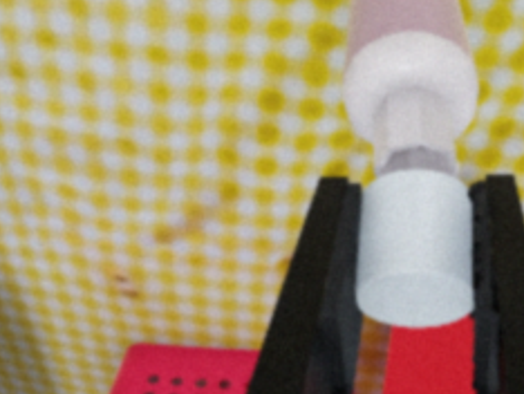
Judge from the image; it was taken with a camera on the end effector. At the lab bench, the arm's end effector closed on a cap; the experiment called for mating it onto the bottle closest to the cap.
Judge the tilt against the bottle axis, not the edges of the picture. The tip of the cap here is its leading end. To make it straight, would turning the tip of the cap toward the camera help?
No

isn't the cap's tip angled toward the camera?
yes

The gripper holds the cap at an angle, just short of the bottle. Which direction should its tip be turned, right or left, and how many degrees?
Left, 4 degrees

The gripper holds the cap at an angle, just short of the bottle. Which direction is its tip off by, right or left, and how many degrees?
Right, 4 degrees
